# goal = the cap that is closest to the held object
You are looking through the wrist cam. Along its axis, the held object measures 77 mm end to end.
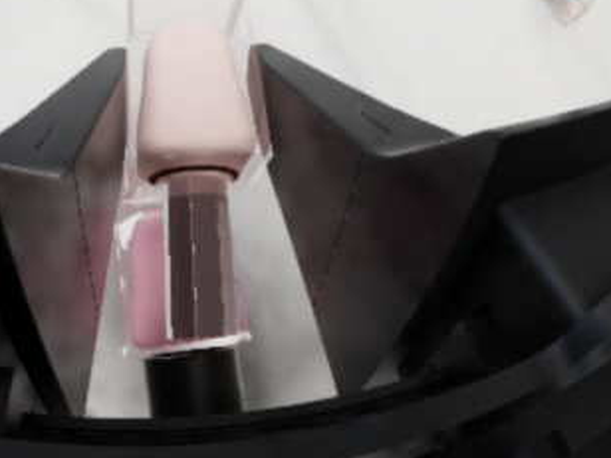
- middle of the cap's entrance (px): (189, 352)
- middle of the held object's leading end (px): (201, 337)
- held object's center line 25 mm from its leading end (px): (196, 212)
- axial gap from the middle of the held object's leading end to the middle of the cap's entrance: 2.5 mm
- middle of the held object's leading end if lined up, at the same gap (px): (187, 339)
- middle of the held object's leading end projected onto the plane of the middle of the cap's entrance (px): (203, 350)
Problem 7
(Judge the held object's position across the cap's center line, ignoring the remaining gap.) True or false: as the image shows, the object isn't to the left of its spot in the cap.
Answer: True
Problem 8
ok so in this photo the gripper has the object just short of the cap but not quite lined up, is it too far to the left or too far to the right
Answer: too far to the right
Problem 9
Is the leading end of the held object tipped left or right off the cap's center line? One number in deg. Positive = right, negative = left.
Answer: -5.2
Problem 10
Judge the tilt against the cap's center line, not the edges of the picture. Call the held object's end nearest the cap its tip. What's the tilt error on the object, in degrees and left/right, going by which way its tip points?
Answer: 5.2° left
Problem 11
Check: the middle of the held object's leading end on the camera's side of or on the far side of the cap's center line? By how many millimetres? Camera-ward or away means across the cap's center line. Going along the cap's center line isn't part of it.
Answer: Unclear from this view: somewhere between 20.0 mm to the camera's side and 5.0 mm to the far side. A closer look or another angle would help.
